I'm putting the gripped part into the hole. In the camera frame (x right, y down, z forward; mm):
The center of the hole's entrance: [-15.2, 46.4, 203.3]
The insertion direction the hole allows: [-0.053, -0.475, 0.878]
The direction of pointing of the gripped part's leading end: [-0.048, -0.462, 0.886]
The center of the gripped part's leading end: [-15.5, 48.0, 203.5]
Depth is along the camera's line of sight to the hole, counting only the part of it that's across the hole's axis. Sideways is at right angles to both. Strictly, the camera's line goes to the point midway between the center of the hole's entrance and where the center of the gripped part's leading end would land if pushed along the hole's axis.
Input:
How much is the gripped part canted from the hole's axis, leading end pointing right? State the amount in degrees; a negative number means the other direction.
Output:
0

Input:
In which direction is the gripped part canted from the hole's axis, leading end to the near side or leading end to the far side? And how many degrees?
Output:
far side, 1°

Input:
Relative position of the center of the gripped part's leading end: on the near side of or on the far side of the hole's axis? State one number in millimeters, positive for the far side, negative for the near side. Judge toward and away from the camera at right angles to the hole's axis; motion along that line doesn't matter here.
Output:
2
